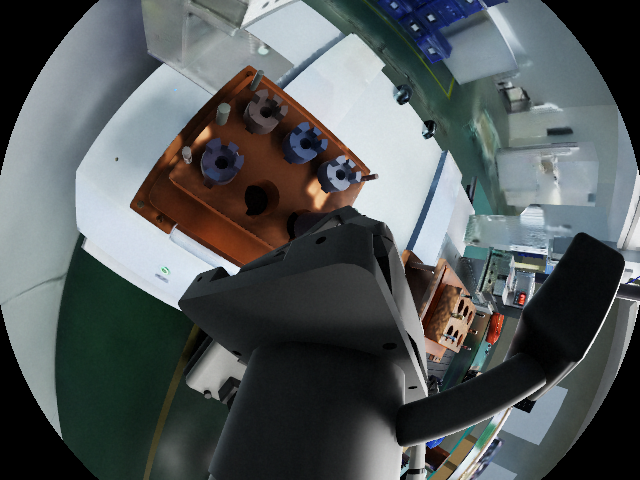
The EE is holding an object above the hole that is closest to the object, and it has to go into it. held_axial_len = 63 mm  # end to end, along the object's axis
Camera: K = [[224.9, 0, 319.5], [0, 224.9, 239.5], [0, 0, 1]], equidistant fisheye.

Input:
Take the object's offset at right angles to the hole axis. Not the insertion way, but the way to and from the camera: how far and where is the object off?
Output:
2.8 mm too far from the camera
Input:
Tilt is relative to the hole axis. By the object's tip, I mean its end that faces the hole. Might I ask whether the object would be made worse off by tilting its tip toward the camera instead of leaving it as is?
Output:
Yes
